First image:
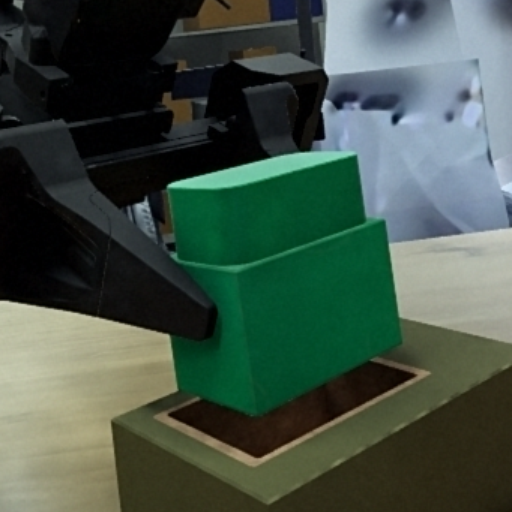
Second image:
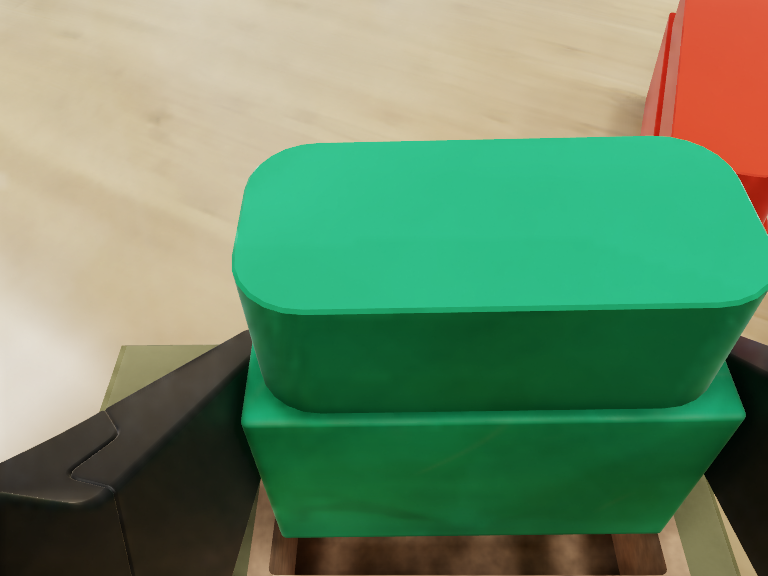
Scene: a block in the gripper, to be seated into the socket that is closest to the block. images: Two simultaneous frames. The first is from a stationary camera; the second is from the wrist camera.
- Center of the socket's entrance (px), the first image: (294, 394)
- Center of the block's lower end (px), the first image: (292, 365)
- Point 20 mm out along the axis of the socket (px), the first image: (287, 327)
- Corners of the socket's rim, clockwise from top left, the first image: (165, 414), (321, 346), (419, 374), (258, 459)
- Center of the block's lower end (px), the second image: (463, 449)
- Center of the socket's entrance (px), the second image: (459, 477)
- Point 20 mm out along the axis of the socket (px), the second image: (465, 419)
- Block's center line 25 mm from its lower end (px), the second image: (474, 372)
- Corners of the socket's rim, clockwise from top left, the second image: (289, 397), (621, 394), (668, 575), (267, 575)
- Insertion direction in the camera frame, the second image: [0.03, 0.68, 0.73]
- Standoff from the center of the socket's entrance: 9.0 mm
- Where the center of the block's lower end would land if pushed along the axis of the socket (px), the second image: (461, 473)
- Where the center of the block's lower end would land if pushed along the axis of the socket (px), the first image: (295, 395)
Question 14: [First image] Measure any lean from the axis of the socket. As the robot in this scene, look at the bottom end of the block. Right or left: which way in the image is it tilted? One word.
right
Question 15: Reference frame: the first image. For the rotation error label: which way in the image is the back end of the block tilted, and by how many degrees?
Left, 2°
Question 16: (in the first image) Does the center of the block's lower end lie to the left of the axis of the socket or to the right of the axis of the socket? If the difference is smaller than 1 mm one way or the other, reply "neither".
neither
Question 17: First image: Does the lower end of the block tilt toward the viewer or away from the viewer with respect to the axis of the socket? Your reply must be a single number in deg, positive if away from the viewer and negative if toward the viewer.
-1
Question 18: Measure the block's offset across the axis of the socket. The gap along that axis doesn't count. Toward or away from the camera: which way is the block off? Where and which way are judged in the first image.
Toward the camera
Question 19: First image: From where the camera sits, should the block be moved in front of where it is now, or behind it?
behind
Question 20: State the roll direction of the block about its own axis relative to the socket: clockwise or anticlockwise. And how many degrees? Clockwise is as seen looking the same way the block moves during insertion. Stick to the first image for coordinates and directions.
1° anticlockwise
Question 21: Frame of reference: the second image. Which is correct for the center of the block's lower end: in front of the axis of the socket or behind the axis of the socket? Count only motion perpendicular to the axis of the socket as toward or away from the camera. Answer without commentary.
Behind
